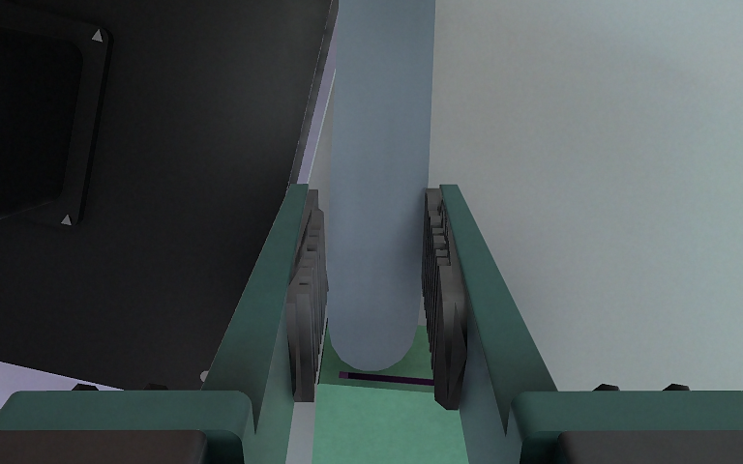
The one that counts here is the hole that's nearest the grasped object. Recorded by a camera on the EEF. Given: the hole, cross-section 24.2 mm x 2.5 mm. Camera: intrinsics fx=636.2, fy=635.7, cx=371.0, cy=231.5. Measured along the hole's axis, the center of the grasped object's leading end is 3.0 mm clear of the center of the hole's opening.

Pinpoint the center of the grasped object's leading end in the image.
(370, 368)
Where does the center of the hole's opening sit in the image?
(392, 379)
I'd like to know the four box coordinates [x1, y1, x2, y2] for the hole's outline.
[347, 372, 436, 385]
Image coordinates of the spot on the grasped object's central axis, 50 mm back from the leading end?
(377, 208)
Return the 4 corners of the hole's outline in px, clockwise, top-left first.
(348, 372), (435, 380), (436, 385), (347, 378)
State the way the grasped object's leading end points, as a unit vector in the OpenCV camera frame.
[-0.03, 0.85, 0.53]
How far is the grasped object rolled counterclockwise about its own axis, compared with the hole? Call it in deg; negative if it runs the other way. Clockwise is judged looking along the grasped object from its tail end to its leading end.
3
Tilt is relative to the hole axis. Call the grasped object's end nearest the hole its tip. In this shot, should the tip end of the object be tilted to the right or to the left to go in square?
It should be tilted to the left.
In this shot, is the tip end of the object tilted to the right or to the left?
It's tilted to the right.
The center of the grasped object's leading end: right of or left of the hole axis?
left
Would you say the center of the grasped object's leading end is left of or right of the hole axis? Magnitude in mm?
left, 6 mm
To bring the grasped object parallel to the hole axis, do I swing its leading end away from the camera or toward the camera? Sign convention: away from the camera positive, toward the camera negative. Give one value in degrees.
-9
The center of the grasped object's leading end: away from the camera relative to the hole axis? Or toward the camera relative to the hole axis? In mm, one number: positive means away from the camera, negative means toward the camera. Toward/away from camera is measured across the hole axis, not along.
-1
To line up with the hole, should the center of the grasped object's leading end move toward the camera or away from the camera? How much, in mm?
away, 1 mm
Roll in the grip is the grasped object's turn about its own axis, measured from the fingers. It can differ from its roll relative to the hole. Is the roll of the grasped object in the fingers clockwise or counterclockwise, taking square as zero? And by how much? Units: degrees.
counterclockwise, 2 deg
